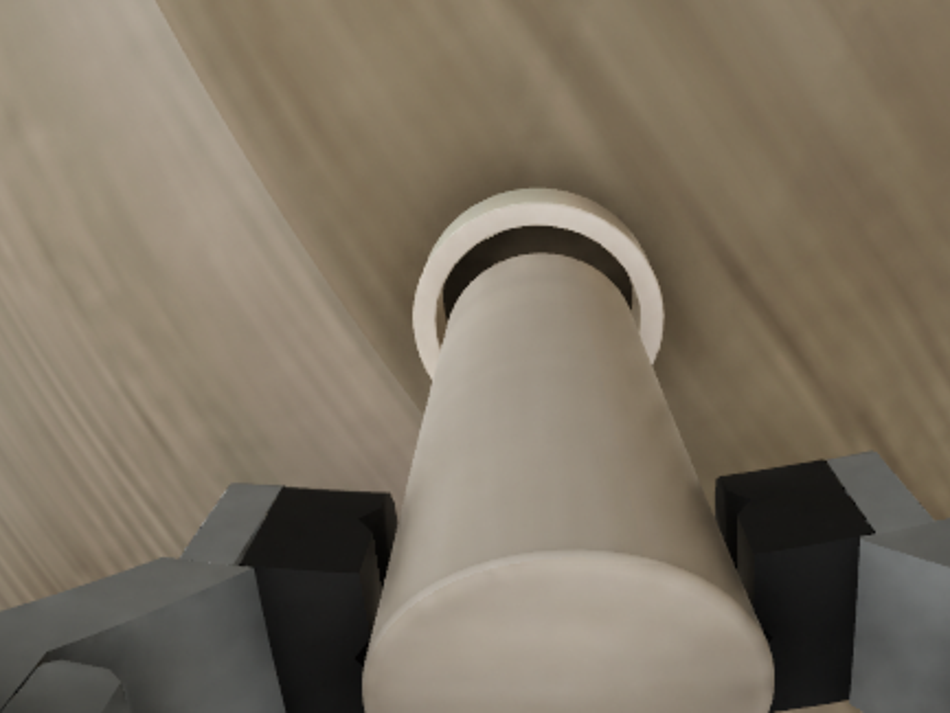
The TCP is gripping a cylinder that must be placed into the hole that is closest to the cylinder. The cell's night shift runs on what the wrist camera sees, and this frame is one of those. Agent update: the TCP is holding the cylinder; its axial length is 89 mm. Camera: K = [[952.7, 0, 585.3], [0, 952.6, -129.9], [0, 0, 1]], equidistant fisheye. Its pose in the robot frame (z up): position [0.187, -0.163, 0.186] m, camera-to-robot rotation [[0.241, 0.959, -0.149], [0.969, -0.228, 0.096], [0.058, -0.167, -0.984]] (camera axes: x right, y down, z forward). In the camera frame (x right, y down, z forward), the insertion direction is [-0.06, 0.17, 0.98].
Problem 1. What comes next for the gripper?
Shift the cylinder 0.17 cm toward the camera. Then push it straight in.

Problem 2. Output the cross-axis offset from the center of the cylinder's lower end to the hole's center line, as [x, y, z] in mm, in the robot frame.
[-1.7, 0.0, 0.0]

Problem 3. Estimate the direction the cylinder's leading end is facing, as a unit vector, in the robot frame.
[-0.01, 0.00, -1.00]

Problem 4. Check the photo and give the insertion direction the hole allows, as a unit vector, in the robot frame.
[0.00, 0.00, -1.00]

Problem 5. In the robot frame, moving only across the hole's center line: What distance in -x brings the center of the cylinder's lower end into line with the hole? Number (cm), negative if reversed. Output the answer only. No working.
0.17
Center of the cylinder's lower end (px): [540, 340]
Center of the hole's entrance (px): [537, 323]
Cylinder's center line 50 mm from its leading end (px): [548, 488]
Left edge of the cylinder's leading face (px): [445, 341]
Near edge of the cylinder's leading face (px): [537, 251]
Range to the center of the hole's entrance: 15.7 cm
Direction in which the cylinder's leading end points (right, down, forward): [-0.06, 0.15, 0.99]
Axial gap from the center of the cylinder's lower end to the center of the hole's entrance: 0.41 cm
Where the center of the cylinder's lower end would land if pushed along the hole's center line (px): [540, 332]
